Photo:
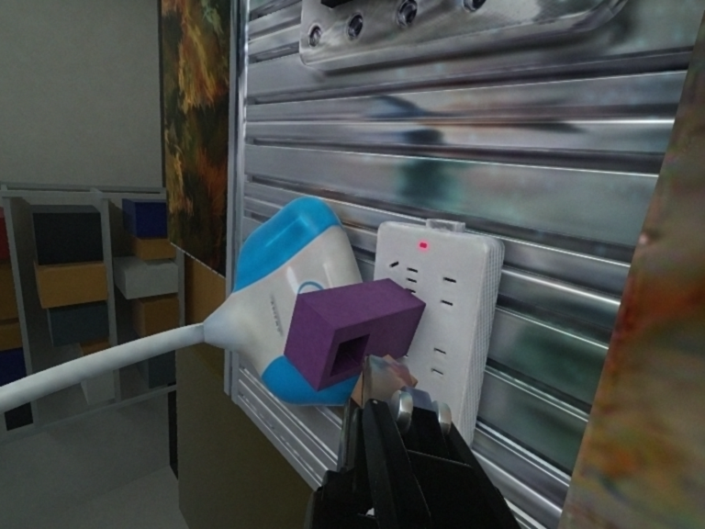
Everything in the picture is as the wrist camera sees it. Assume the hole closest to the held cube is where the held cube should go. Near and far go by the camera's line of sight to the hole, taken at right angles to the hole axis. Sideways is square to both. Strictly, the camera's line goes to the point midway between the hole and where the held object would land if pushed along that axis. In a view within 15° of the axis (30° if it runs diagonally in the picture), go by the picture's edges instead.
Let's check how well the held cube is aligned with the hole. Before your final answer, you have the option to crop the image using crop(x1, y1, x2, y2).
crop(310, 300, 410, 400)
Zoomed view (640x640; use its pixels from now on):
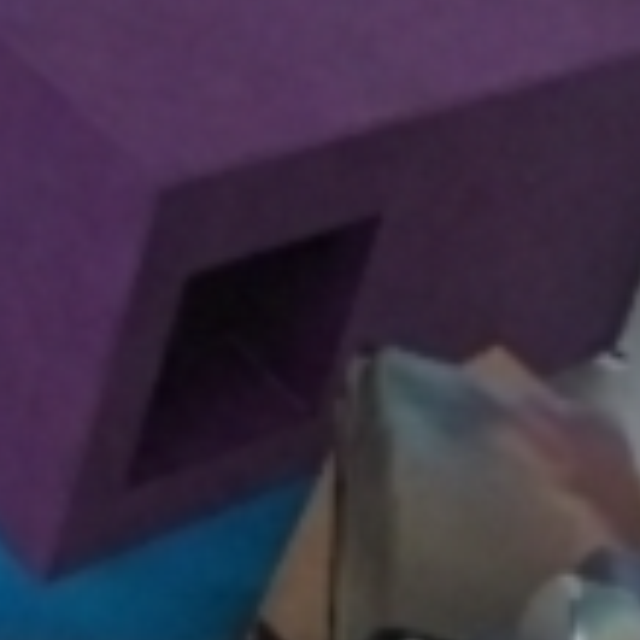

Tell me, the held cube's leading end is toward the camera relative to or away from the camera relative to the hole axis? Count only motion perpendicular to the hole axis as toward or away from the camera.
away

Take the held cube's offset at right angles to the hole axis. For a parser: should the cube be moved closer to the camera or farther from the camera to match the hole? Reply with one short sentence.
It should be moved closer to the camera.

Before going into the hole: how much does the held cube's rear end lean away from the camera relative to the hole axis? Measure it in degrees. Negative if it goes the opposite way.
8
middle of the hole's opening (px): [255, 350]
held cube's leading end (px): [378, 475]
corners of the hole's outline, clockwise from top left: [187, 274], [384, 212], [314, 417], [121, 493]
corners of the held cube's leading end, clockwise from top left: [340, 428], [500, 341], [413, 517], [253, 614]
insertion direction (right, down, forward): [-0.64, -0.46, 0.62]
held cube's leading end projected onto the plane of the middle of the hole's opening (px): [274, 375]
